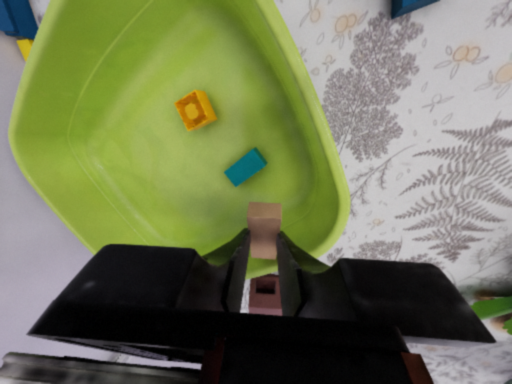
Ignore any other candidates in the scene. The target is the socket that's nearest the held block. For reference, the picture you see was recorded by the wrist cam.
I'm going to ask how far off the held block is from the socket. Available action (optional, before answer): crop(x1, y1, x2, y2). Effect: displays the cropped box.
crop(180, 180, 320, 320)
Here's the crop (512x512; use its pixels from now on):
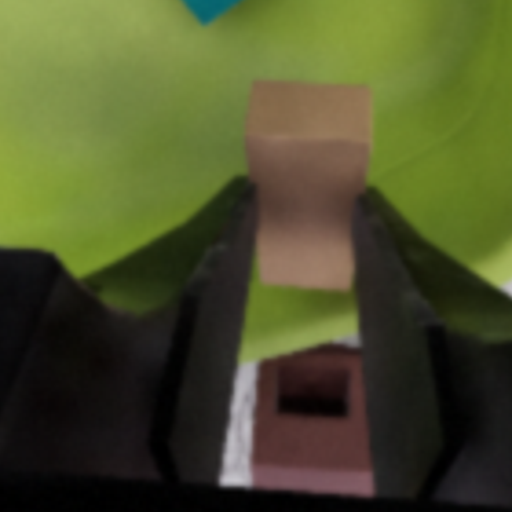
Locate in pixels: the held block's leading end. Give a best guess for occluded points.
(306, 263)
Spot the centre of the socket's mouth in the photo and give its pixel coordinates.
(312, 390)
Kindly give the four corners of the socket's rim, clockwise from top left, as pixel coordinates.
(275, 365), (349, 369), (351, 418), (272, 413)
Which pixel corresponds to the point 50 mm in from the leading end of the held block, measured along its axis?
(308, 173)
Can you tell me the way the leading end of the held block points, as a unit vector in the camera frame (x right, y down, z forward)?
[0.03, 0.67, 0.74]
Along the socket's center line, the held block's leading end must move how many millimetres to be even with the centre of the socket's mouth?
Unclear at this size: about 56 to 83 mm. A closer look would help.
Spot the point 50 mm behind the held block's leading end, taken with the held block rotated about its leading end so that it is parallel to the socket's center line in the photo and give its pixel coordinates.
(308, 150)
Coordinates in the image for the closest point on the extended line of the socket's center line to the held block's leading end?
(316, 281)
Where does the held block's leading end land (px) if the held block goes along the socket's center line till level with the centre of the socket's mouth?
(304, 374)
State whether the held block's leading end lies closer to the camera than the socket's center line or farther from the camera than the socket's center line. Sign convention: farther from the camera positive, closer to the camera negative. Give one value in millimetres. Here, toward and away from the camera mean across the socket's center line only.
5.3
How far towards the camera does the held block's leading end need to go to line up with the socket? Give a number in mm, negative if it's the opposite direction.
5.3
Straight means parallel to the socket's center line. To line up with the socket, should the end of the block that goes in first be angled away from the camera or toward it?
toward
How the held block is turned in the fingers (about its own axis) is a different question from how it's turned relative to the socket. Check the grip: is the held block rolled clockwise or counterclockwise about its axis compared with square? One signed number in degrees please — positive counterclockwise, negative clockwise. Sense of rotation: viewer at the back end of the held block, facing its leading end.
-2
